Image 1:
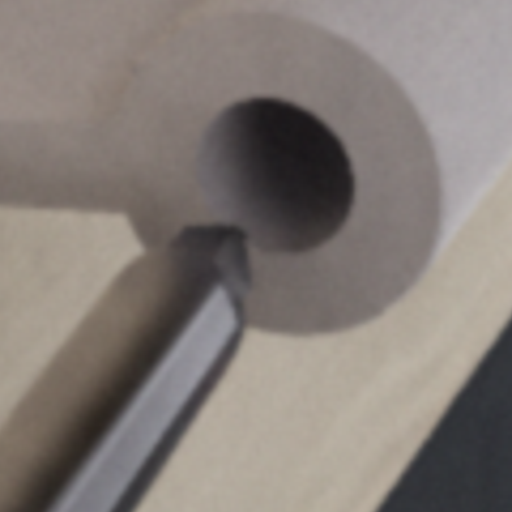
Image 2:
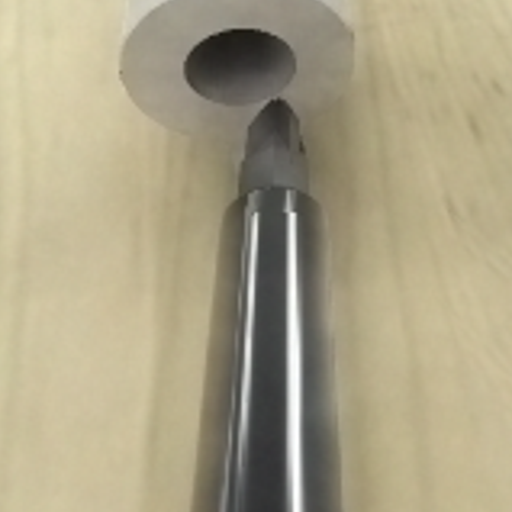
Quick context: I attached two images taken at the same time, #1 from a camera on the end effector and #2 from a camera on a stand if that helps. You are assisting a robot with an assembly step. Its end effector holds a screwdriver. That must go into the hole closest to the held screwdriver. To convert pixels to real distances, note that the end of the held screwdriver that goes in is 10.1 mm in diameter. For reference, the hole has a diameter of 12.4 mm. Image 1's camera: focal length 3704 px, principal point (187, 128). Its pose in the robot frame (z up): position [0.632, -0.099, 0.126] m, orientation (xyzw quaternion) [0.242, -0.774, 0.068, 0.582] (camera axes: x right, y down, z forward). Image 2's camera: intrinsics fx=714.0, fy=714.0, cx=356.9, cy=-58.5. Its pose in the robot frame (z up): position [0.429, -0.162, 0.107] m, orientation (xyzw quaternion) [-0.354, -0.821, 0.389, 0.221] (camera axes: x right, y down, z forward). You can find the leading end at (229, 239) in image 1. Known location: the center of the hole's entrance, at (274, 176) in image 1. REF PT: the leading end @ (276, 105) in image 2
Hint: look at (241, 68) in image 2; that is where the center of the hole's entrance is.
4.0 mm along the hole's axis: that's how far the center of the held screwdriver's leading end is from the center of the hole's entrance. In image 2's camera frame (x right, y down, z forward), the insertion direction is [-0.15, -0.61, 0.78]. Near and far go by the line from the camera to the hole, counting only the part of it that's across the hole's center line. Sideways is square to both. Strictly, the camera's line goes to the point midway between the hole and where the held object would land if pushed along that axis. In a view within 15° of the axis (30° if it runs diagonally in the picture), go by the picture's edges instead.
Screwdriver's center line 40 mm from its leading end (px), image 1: (76, 453)
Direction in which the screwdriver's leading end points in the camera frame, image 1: [0.25, -0.31, 0.92]
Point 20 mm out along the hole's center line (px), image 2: (246, 234)
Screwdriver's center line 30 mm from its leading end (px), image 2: (270, 394)
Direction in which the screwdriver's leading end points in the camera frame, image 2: [-0.08, -0.52, 0.85]
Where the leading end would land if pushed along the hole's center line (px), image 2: (274, 78)
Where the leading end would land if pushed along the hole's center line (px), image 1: (248, 218)

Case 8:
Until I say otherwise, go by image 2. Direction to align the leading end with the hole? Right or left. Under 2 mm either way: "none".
Left

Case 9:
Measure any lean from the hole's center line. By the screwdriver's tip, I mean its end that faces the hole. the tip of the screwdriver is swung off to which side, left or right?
right

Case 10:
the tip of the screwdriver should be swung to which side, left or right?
left

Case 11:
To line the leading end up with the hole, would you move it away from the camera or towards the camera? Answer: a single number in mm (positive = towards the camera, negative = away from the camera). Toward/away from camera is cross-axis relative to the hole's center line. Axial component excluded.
2

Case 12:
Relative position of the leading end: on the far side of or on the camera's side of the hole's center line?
Far side

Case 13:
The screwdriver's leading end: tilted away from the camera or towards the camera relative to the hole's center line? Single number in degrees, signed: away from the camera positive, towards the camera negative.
6

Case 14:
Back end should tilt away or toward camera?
away

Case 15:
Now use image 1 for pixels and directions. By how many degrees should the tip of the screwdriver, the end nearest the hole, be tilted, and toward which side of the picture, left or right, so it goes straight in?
2° to the right

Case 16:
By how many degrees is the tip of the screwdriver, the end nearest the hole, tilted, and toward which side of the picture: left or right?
2° to the left
